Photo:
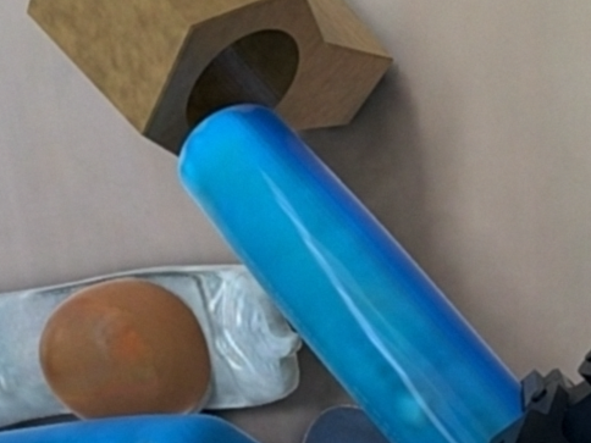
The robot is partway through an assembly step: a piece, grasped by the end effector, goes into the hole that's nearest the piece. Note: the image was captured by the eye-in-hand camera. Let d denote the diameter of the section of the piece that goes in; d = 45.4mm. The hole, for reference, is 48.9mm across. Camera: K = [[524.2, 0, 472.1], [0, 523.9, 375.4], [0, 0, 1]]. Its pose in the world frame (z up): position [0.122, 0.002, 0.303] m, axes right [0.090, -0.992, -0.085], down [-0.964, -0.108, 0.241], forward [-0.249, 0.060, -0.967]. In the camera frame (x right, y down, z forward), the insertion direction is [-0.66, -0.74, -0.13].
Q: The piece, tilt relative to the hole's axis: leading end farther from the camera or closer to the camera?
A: farther

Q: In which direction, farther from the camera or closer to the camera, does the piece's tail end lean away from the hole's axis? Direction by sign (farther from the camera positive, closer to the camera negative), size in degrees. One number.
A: -14

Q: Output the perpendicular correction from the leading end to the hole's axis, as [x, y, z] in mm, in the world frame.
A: [14.3, -13.4, 0.3]

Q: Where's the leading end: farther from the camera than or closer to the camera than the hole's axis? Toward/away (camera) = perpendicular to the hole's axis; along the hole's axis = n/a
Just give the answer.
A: farther

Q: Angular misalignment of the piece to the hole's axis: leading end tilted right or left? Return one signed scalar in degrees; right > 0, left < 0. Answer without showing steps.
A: 1

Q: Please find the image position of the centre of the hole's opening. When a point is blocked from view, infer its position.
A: (245, 88)

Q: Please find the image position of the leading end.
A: (234, 154)

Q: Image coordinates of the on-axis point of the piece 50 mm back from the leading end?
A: (318, 252)

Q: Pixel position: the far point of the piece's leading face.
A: (261, 181)

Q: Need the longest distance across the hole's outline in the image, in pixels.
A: 138 px

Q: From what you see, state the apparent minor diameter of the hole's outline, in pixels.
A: 79 px

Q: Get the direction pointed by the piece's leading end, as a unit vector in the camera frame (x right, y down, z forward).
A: [-0.65, -0.75, 0.12]

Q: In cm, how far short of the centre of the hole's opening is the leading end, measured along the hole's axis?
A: 1.15 cm
